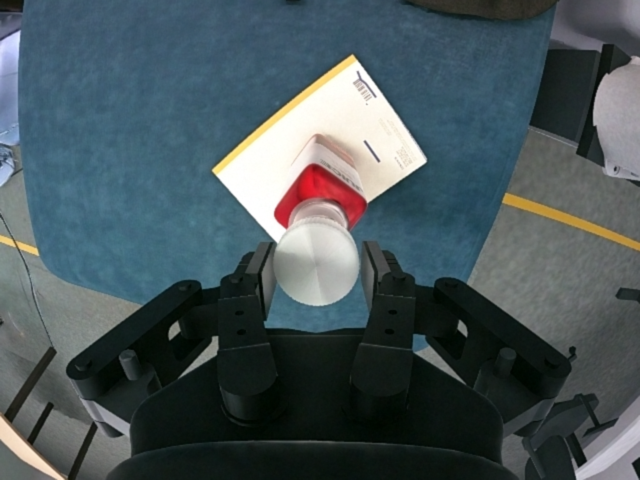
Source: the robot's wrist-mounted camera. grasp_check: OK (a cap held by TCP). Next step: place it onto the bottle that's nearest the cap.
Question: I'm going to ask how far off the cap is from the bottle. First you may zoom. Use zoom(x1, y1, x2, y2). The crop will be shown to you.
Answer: zoom(230, 150, 410, 330)
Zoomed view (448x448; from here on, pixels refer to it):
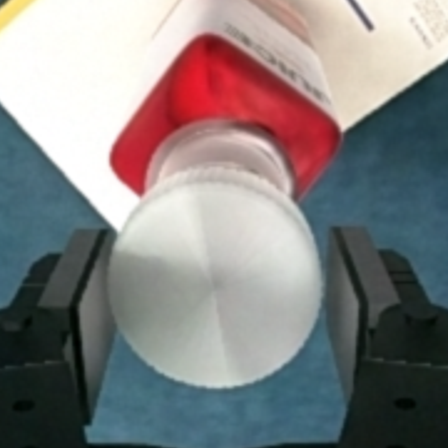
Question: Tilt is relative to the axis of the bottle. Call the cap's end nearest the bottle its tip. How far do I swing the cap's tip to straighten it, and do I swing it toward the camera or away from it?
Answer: 16°, toward the camera
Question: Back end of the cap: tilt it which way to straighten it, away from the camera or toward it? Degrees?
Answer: Away from the camera, 16°
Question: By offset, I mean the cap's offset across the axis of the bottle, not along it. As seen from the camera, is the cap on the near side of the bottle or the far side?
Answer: near
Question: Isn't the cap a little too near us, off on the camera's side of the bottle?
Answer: Yes
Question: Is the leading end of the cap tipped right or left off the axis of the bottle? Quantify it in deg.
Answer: 1° right
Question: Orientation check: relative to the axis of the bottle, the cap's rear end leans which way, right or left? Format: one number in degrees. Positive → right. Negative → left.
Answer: -1
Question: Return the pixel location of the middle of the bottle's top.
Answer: (220, 226)
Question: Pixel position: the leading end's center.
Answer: (217, 263)
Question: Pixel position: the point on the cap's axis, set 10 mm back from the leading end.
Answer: (216, 277)
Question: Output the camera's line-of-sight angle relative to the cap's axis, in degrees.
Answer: 15
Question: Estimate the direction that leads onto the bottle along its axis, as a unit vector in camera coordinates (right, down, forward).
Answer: [0.01, -0.47, 0.88]
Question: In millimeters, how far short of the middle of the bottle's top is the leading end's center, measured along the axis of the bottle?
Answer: 32.1 mm
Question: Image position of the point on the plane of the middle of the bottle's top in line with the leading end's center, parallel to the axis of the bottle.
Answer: (219, 194)
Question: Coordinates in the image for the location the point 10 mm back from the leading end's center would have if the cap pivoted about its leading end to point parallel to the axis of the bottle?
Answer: (216, 290)
